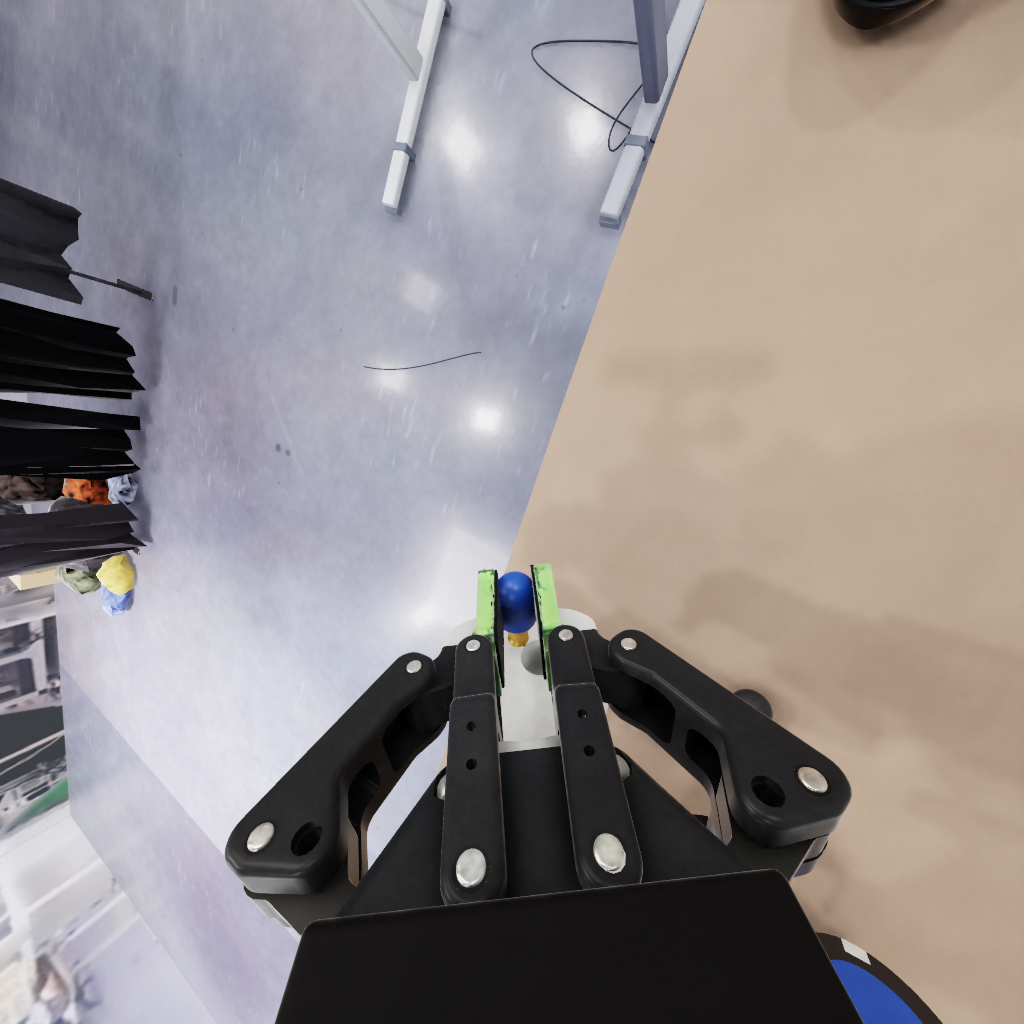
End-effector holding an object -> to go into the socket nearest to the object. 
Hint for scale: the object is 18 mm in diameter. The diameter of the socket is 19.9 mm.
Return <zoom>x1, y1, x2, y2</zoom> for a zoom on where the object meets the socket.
<zoom>450, 510, 650, 710</zoom>
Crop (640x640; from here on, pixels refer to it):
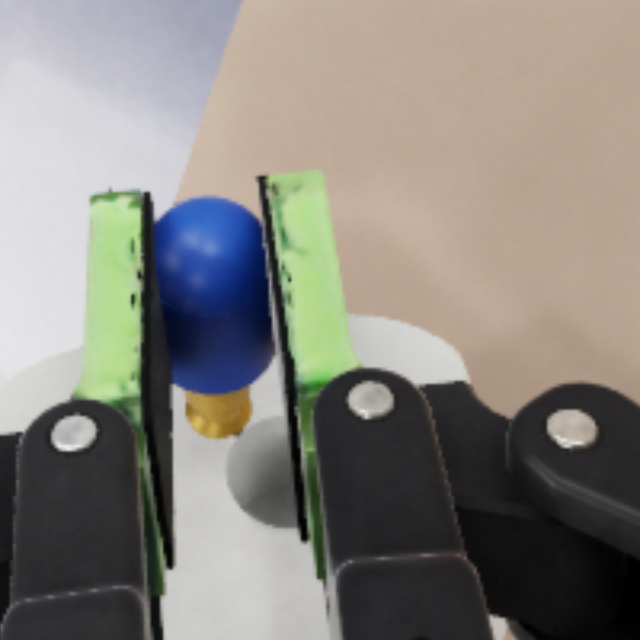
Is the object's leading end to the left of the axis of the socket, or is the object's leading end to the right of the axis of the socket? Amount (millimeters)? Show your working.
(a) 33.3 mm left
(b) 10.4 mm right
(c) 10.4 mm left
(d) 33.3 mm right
Leading end at (219, 416), socket at (287, 470)
Gap along the axis ≈ 19.2 mm
Pushed straight in, it lands at (223, 485)
Its miss has a component of 64.4 px to the left
Scale that way ≈ 6.21 px/mm
Offset = 64.4 / 6.21 = 10.4 mm
Answer: c
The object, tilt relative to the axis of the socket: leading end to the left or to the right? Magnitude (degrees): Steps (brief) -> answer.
Leading end at (219, 416)
30 mm back along its center line: (210, 287)
If it were straight, that would be at (212, 287)
The difference has a component of 1.9 px to the left
At about 7.37 px/mm, that's 1.9 / 7.37 = 0.3 mm
Its back end leans asin(0.3 / 30) = 1° that way, so its leading end points to the right
Answer: Right, 1°
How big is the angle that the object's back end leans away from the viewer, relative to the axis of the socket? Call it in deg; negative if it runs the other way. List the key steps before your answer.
If it were straight, the object would be seen about 33° from end-on
It's seen about 34° from end-on
Its back end leans 34 - 33 = 1° away from the viewer, so its leading end points toward the viewer
Answer: 1
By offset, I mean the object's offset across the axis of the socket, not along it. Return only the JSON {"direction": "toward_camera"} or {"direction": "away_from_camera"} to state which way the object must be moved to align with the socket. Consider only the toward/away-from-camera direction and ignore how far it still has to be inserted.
{"direction": "away_from_camera"}
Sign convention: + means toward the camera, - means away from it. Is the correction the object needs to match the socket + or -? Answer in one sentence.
The correction is -.
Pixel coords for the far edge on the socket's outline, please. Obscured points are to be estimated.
(284, 415)
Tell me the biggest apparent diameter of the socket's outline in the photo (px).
124 px
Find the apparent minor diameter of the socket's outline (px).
112 px
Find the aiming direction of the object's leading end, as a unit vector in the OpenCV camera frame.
[0.05, 0.79, 0.61]
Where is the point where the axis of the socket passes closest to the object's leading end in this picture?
(287, 400)
